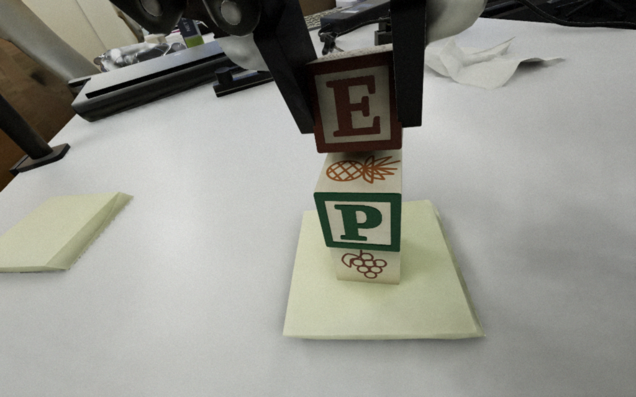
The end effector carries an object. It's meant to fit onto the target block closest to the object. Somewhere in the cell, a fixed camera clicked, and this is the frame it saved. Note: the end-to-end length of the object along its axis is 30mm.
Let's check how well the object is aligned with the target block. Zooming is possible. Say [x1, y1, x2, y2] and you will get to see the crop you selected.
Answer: [220, 0, 450, 230]
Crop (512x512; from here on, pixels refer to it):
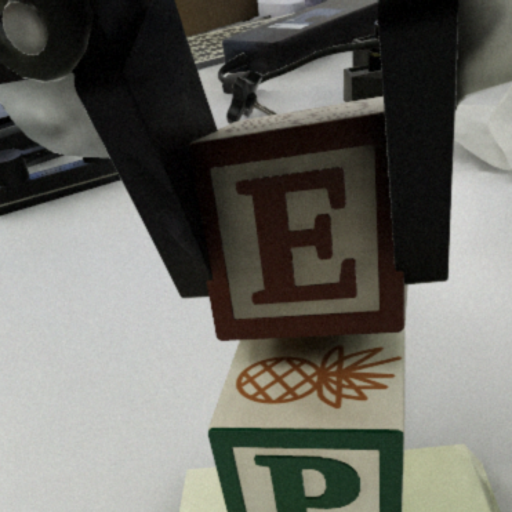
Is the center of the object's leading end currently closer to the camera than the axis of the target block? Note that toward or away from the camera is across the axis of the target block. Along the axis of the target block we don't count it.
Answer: no
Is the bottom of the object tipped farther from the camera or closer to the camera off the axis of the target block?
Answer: closer
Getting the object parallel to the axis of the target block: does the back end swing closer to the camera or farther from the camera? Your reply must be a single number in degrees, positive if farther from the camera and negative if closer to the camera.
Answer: -9
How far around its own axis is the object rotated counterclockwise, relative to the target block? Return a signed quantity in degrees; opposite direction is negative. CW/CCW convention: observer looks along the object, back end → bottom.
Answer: -1
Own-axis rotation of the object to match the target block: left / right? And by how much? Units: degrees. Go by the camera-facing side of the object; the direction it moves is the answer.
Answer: right, 1°
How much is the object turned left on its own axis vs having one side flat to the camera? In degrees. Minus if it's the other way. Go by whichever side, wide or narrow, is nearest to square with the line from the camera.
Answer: +10
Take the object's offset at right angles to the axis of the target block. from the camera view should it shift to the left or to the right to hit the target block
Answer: to the left
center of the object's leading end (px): (319, 304)
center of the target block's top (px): (311, 373)
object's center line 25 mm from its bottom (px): (306, 148)
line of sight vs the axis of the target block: 55°
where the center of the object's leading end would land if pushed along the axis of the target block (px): (321, 330)
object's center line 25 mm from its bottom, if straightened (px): (307, 154)
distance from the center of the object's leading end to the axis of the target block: 13.3 mm
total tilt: 9°
